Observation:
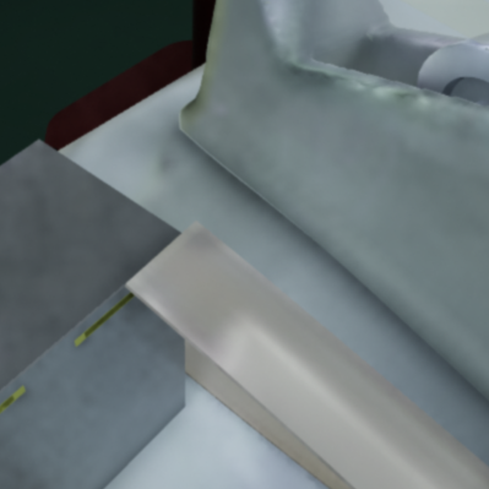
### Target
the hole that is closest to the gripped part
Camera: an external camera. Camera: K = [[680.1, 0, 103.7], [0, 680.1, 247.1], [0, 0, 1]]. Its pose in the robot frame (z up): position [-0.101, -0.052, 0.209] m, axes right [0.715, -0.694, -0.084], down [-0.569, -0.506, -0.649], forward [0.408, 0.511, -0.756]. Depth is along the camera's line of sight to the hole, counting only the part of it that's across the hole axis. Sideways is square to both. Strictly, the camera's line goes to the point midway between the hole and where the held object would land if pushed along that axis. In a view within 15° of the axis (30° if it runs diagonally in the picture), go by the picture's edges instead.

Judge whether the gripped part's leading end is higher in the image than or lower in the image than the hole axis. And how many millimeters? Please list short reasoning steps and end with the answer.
Leading end at (159, 250), hole at (125, 300)
Gap along the axis ≈ 2.5 mm
Pushed straight in, it lands at (151, 244)
Its miss has a component of 60.0 px up in the image
Scale that way ≈ 4.45 px/mm
Offset = 60.0 / 4.45 = 13.5 mm
Final answer: 13.5 mm higher

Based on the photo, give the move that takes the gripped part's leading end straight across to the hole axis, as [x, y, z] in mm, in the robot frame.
[-9.2, 0.0, -11.4]

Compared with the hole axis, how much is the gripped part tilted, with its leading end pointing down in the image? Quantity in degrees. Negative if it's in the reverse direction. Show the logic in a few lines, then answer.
Leading end at (159, 250)
50 mm back along its center line: (349, 410)
If it were straight, that would be at (362, 390)
The difference has a component of 22.4 px down in the image
At about 5.32 px/mm, that's 22.4 / 5.32 = 4.2 mm
Its back end leans asin(4.2 / 50) = 5° that way, so its leading end points up in the image
Final answer: -5

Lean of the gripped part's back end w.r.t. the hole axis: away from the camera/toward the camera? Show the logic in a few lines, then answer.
If it were straight, the gripped part would be seen about 63° from end-on
It's seen about 74° from end-on
Its back end leans 74 - 63 = 11° away from the camera, so its leading end points toward the camera
Final answer: Away

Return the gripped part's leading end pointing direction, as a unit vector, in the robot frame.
[-0.01, 0.98, 0.20]

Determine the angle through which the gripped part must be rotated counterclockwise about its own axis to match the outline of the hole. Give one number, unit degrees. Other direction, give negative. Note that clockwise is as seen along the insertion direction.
6

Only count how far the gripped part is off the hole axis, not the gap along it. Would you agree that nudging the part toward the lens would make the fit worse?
Yes

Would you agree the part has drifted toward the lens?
Yes
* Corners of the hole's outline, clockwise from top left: (84, 332), (163, 264), (163, 269), (85, 338)
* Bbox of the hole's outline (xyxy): [84, 264, 163, 338]
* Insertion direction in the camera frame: [-0.69, -0.51, 0.51]
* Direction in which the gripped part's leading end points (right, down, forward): [-0.71, -0.62, 0.34]
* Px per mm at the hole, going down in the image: 4.4
